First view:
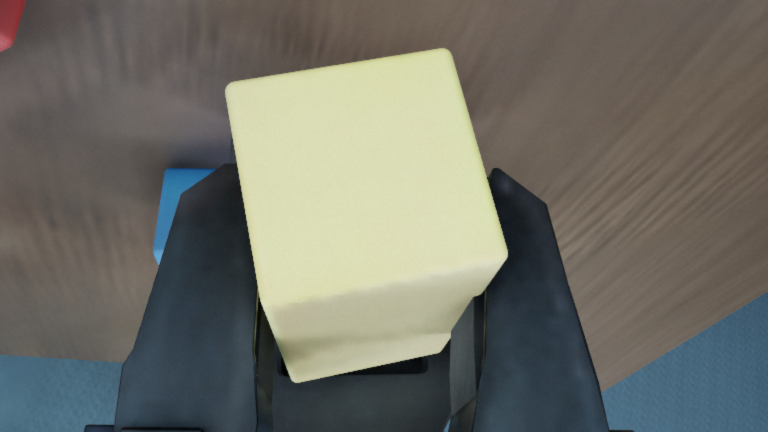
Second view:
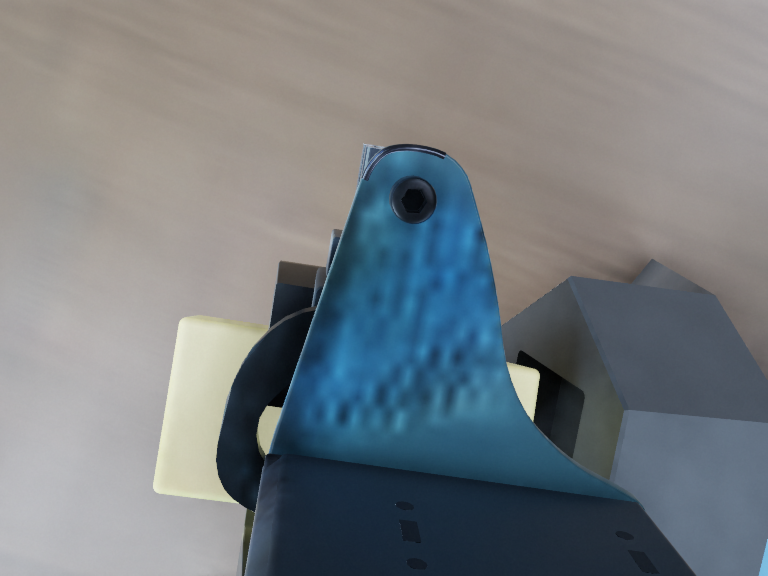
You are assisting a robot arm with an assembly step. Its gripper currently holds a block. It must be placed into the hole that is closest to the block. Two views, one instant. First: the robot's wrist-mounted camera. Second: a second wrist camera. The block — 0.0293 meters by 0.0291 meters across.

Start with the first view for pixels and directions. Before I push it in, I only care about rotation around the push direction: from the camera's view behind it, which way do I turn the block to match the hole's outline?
Clockwise

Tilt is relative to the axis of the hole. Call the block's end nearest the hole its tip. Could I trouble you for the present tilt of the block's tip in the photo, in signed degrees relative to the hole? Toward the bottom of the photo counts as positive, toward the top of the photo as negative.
+8°
